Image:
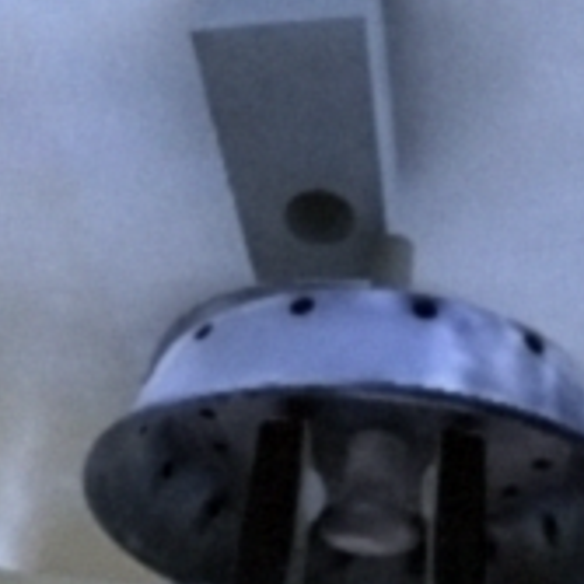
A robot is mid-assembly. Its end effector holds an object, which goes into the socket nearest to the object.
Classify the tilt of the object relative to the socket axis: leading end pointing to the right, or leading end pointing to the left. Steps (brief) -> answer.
Leading end at (395,245)
50 mm back along its center line: (373,480)
If it were straight, that would be at (385,477)
The difference has a component of 11.2 px to the left
At about 6.74 px/mm, that's 11.2 / 6.74 = 1.7 mm
Its rear end leans asin(1.7 / 50) = 2° that way, so its leading end points to the right
Final answer: Right
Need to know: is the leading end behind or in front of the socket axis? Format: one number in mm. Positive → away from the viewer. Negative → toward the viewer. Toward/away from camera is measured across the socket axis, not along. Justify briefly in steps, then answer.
Leading end at (395,245), socket at (319,218)
Gap along the axis ≈ 2.3 mm
Pushed straight in, it lands at (396,237)
Its miss has a component of 12.0 px away from the viewer
Scale that way ≈ 3.93 px/mm
Offset = 12.0 / 3.93 = 3.1 mm
Final answer: 3.1
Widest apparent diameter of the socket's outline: 72 px
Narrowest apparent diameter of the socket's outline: 54 px
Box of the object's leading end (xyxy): [375, 230, 416, 259]
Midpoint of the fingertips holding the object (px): (374,458)
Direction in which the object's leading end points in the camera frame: [0.10, -0.75, 0.66]
